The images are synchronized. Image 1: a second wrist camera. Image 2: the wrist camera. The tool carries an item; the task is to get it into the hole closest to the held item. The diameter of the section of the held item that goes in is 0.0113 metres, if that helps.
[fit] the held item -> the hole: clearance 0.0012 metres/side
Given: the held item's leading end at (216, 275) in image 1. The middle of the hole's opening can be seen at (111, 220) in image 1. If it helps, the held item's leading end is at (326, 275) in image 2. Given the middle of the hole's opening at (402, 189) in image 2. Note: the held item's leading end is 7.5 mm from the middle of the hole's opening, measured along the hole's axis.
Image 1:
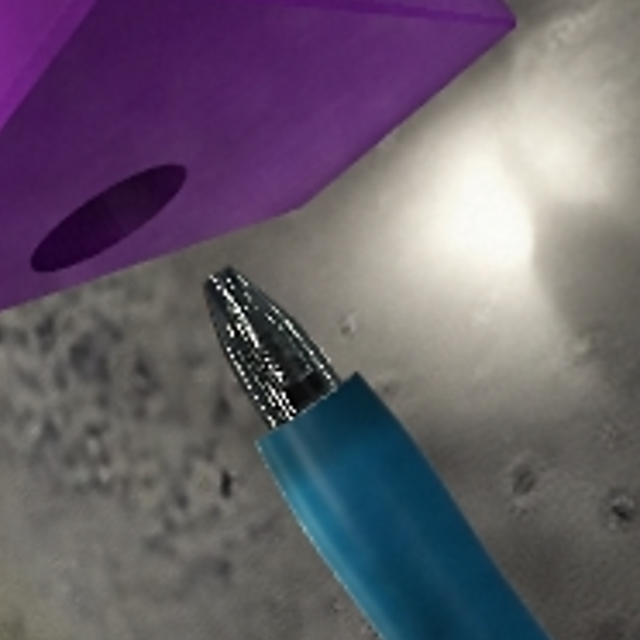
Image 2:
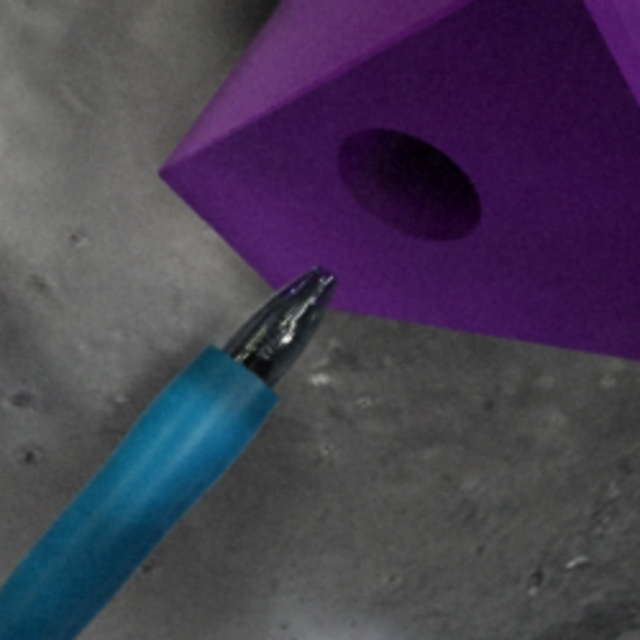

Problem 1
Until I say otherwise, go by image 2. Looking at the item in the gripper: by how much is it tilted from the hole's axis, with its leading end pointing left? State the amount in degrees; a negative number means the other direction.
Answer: 1
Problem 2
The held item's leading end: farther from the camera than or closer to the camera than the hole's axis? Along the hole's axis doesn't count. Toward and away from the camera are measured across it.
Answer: Farther
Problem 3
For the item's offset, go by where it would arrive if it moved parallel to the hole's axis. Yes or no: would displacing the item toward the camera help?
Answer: Yes
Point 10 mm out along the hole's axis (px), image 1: (187, 331)
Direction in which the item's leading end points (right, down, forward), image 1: [-0.56, -0.83, -0.01]
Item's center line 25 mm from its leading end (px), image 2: (166, 463)
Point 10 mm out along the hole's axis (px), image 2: (320, 285)
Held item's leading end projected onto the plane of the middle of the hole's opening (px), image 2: (383, 209)
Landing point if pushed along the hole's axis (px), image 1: (161, 195)
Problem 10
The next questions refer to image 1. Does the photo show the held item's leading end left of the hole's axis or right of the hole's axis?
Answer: Right
